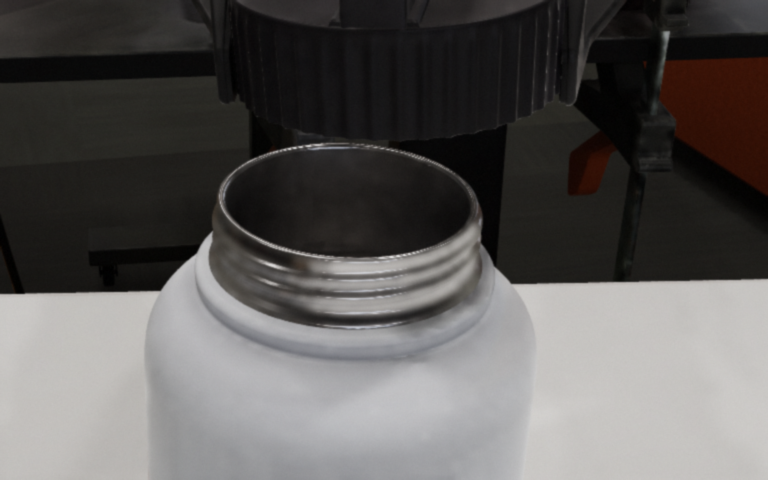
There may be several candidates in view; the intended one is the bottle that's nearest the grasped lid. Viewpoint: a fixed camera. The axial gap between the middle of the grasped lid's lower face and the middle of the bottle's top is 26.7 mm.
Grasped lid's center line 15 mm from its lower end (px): (397, 13)
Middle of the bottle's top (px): (348, 195)
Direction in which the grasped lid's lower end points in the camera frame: [0.03, 0.90, 0.43]
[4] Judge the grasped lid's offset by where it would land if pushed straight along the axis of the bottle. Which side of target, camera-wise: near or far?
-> Far.
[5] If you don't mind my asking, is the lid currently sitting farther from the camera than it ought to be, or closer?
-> farther
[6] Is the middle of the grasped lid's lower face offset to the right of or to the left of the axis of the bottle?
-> Right
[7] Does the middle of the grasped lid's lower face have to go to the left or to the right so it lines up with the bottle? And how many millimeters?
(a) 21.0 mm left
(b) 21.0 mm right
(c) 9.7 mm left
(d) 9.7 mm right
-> c
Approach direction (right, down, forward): [-0.05, 0.88, 0.47]
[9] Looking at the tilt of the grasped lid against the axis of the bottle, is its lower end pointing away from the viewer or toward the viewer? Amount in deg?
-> Toward, 3 deg
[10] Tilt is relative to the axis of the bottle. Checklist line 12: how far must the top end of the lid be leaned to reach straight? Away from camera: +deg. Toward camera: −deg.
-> -3°
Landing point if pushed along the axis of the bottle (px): (392, 196)
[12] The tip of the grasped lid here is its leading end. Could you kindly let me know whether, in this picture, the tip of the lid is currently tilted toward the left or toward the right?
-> The tip is tilted toward the right.
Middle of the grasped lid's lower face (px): (399, 82)
